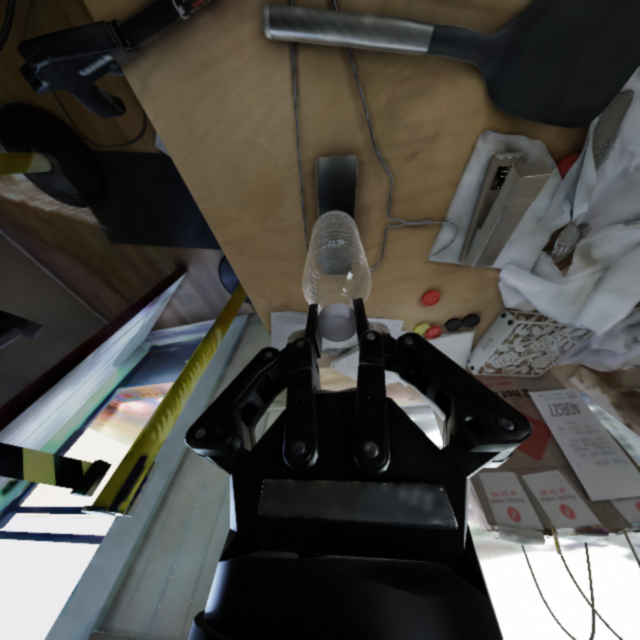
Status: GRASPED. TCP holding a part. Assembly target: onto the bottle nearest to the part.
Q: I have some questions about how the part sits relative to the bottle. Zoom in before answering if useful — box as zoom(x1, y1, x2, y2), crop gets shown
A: zoom(290, 250, 390, 350)
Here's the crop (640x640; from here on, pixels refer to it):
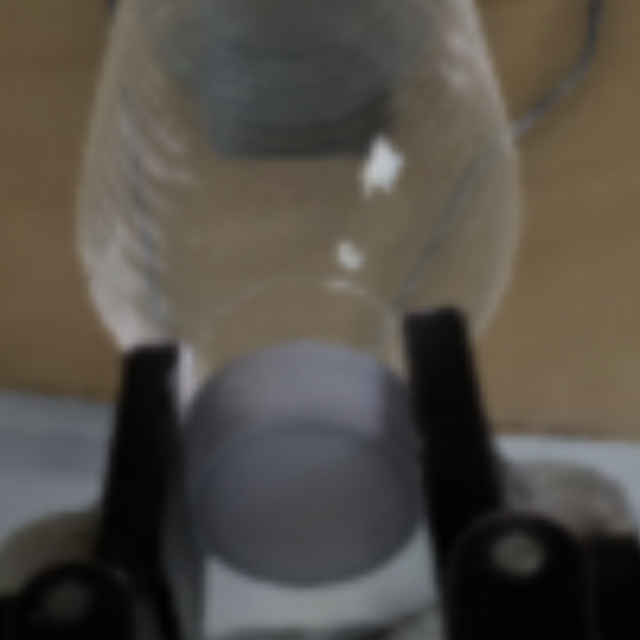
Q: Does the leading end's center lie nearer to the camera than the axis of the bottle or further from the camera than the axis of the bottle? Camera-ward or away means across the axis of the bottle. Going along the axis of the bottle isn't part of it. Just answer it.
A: further
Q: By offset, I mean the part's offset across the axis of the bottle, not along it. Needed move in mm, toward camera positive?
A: 1.5 mm
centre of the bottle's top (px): x=300, y=376
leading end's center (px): x=302, y=438
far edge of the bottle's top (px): x=302, y=464
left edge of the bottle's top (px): x=185, y=380
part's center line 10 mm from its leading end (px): x=304, y=497
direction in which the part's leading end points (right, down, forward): [0.05, -0.65, 0.76]
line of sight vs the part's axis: 40.4°
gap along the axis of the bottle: 10.1 mm
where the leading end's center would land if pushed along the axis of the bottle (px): x=301, y=386
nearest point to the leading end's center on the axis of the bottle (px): x=301, y=428
